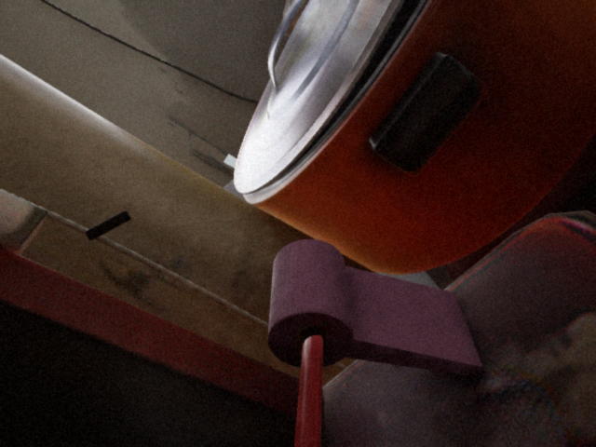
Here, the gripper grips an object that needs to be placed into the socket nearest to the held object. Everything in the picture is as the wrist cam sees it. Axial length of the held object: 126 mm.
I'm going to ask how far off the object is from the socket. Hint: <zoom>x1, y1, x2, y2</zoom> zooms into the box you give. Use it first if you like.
<zoom>180, 217, 410, 447</zoom>
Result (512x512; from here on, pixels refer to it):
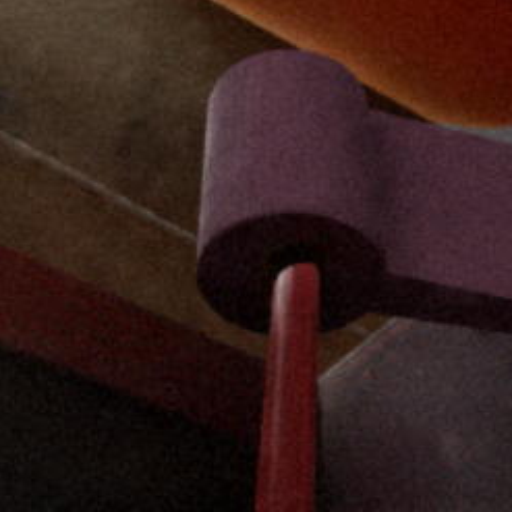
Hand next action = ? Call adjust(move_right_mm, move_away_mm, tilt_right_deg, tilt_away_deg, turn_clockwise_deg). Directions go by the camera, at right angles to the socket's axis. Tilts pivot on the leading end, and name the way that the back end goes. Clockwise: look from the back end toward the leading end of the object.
adjust(-0.7, 10.7, 4, -7, 0)
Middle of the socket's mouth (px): (291, 278)
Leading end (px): (295, 281)
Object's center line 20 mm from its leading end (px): (290, 398)
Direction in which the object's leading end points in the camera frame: [0.06, -0.68, 0.73]
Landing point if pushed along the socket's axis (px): (294, 236)
